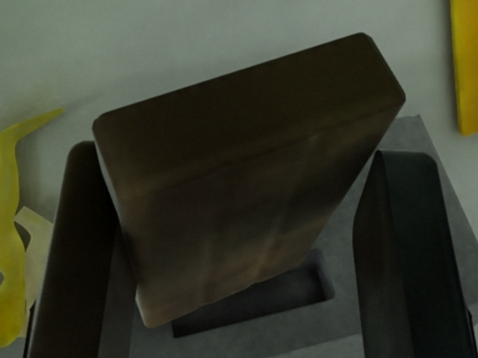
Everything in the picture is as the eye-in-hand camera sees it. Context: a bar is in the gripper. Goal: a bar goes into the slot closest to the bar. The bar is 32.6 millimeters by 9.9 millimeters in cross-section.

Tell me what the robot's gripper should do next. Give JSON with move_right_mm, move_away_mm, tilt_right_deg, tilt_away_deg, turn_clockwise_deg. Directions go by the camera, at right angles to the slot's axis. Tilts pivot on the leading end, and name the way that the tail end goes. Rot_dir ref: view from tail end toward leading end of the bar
{"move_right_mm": 5.7, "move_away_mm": -1.9, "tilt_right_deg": -6, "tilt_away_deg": 6, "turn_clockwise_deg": 11}
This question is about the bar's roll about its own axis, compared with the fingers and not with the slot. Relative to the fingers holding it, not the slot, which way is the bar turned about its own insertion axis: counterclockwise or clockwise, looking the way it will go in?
Counterclockwise
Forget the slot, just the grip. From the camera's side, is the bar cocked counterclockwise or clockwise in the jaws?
counterclockwise
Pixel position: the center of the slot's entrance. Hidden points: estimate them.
(248, 291)
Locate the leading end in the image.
(218, 273)
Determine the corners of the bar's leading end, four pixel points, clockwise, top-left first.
(129, 282), (282, 220), (303, 264), (147, 331)
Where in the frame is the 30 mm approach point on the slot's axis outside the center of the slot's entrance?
(247, 232)
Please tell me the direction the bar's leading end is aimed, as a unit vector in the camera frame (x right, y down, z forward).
[-0.13, 0.46, 0.88]
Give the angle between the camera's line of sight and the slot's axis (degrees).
18
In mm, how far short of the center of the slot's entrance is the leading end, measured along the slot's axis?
7.1 mm
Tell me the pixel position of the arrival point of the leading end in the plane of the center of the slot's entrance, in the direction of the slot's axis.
(220, 285)
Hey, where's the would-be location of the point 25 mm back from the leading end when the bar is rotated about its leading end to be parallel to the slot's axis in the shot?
(211, 219)
